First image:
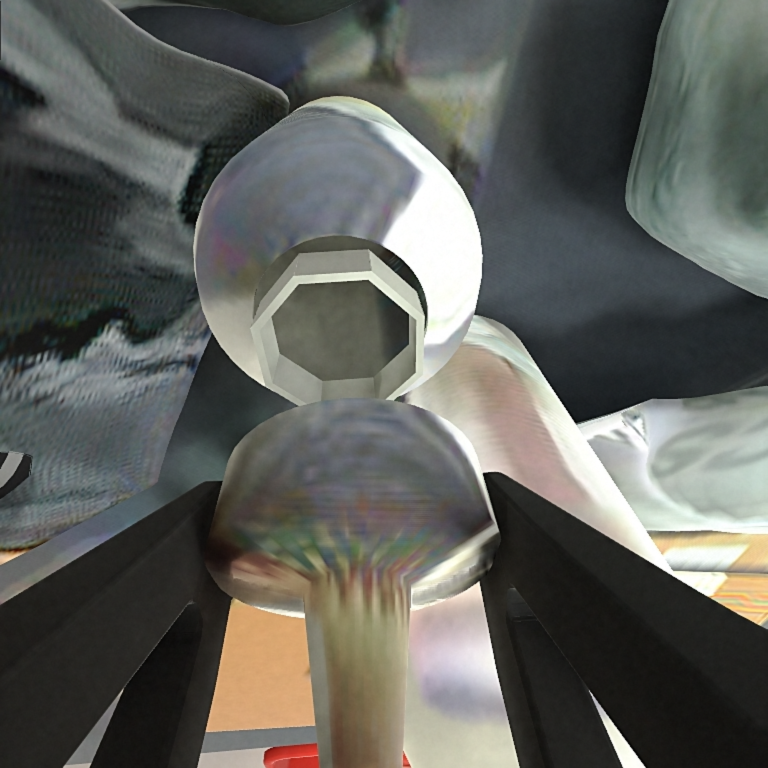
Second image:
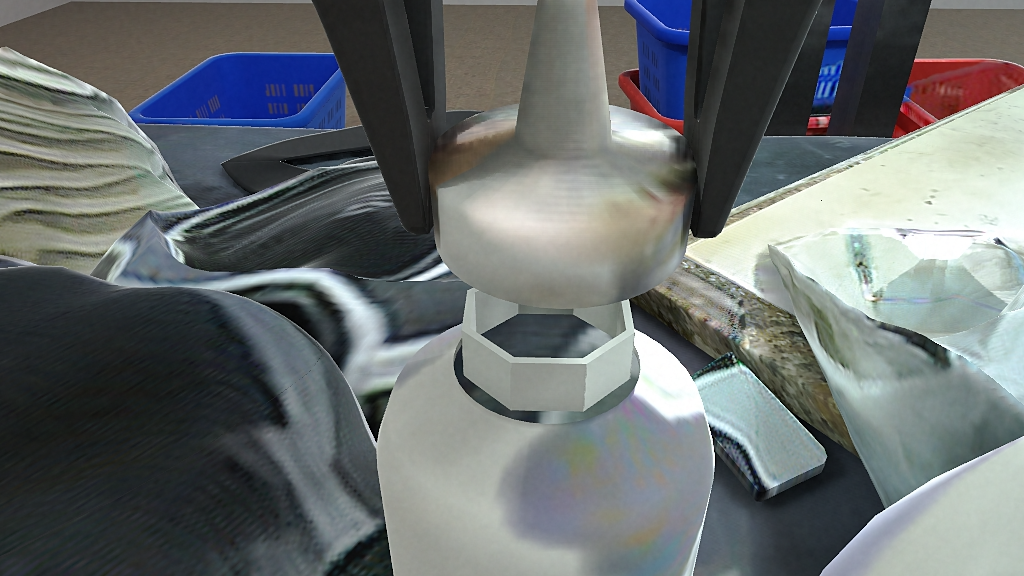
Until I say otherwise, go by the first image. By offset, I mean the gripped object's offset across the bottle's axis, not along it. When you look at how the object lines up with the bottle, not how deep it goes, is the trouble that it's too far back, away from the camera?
Yes
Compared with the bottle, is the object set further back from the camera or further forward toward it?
Further back
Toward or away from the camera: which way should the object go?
Toward the camera
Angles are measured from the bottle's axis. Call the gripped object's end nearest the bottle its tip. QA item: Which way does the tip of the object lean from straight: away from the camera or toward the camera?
The tip leans 5° toward the camera.
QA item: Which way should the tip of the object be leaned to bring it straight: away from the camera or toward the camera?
The tip should be leaned 5° away from the camera.
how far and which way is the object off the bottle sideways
2 mm right
